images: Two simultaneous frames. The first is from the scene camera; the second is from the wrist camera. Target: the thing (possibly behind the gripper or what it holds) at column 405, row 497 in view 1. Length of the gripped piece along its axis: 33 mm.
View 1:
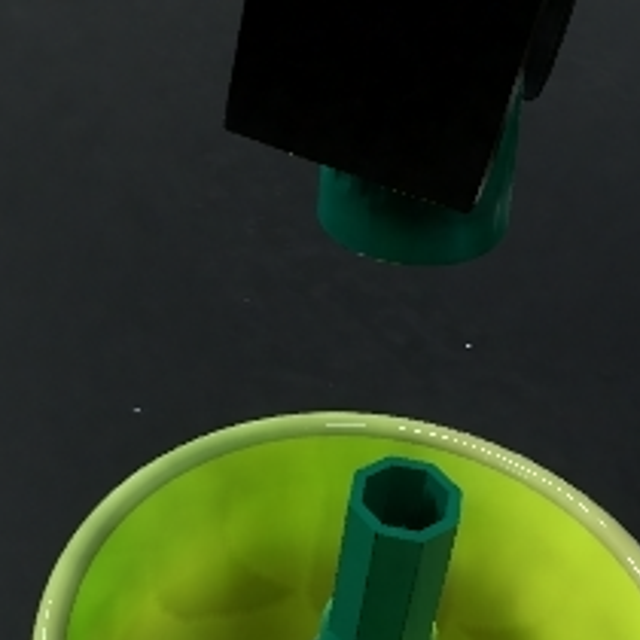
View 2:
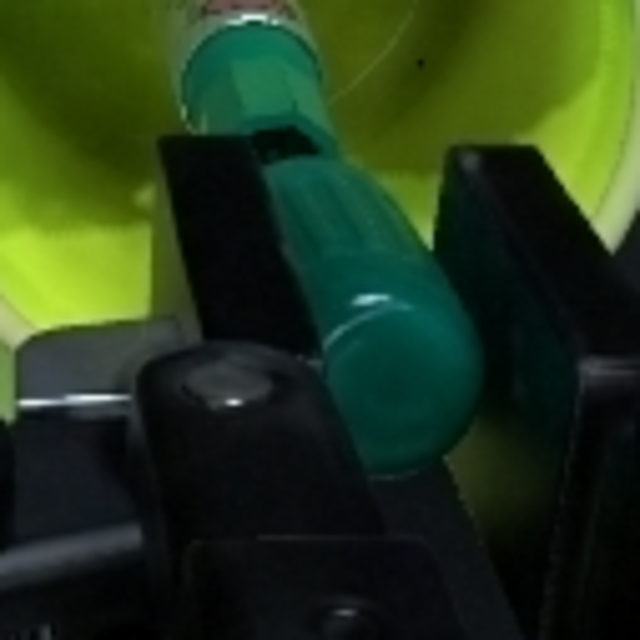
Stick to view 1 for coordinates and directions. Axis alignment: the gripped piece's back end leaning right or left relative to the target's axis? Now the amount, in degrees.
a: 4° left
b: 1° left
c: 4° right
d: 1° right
a
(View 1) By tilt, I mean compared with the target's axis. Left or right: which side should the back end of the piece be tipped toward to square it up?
Right
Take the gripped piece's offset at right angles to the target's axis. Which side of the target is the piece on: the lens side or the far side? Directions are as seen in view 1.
the lens side
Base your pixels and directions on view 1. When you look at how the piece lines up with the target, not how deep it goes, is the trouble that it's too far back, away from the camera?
No
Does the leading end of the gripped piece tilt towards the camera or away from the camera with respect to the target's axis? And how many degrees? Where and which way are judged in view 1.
Towards, 3°
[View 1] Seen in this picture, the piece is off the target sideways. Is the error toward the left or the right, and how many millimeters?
Toward the left, 4.4 mm
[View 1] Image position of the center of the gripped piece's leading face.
(413, 217)
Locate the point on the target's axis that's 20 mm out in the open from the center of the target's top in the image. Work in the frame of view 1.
(434, 359)
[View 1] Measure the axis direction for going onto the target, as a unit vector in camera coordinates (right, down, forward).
[-0.08, 0.74, 0.67]
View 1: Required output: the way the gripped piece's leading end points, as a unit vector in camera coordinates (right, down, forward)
[-0.03, 0.78, 0.62]
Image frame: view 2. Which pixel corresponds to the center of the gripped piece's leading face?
(305, 260)
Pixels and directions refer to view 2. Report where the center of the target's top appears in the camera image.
(278, 174)
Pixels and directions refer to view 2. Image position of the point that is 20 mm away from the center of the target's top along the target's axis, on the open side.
(300, 241)
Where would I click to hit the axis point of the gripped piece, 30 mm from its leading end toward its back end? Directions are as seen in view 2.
(374, 377)
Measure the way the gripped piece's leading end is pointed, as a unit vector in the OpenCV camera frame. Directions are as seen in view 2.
[-0.03, -0.22, 0.97]
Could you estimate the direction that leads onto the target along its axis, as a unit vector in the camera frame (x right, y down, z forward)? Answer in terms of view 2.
[0.02, -0.30, 0.95]
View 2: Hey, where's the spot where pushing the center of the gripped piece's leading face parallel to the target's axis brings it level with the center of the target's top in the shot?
(264, 132)
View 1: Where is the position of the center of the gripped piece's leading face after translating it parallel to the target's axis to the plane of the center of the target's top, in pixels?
(365, 495)
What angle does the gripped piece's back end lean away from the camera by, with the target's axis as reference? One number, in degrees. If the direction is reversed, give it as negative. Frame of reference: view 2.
-3
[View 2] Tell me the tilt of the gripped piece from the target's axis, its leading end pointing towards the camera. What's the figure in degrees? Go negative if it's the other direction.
-3
